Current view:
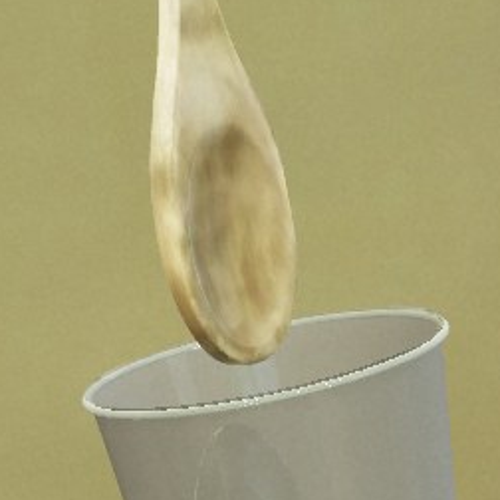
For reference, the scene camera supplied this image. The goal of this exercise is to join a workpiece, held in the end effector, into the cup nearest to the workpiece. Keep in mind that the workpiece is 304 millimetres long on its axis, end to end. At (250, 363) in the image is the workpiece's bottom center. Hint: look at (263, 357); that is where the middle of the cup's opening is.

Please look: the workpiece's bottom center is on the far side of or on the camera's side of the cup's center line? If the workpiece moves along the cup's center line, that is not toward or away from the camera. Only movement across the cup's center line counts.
Camera's side
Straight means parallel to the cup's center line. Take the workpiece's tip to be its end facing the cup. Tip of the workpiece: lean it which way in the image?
Right
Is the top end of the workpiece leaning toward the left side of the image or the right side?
Right side
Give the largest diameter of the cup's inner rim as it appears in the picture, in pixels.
359
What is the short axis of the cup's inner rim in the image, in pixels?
67
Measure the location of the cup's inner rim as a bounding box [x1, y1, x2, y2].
[88, 308, 440, 407]
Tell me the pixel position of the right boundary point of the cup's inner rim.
(440, 320)
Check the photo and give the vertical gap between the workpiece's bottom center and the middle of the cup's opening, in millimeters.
1.1
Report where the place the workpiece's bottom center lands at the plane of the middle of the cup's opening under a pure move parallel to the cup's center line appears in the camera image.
(251, 367)
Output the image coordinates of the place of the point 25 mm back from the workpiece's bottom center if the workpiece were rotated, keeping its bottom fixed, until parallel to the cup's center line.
(231, 270)
